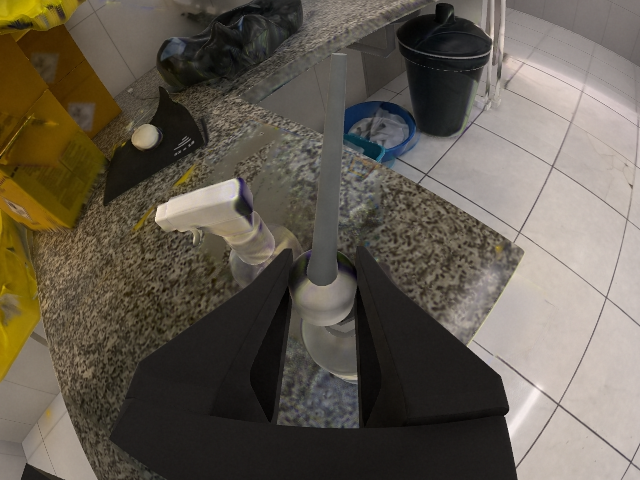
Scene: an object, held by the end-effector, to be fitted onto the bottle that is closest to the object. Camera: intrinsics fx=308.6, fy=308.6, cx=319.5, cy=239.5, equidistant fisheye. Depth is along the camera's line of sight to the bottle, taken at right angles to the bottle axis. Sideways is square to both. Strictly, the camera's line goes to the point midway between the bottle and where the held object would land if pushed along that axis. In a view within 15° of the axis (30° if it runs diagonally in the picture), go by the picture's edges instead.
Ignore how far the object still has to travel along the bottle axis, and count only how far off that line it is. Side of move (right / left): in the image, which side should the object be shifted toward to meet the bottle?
Right
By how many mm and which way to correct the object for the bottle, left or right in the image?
5 mm right
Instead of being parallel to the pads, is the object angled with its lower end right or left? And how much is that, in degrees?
0 degrees
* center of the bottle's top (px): (340,304)
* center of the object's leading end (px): (323,296)
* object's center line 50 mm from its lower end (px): (320,227)
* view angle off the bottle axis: 20 degrees
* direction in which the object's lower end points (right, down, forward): [0.02, 0.53, 0.85]
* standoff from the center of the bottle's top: 17 mm
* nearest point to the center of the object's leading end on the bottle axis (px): (334,291)
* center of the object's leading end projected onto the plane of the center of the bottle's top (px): (330,309)
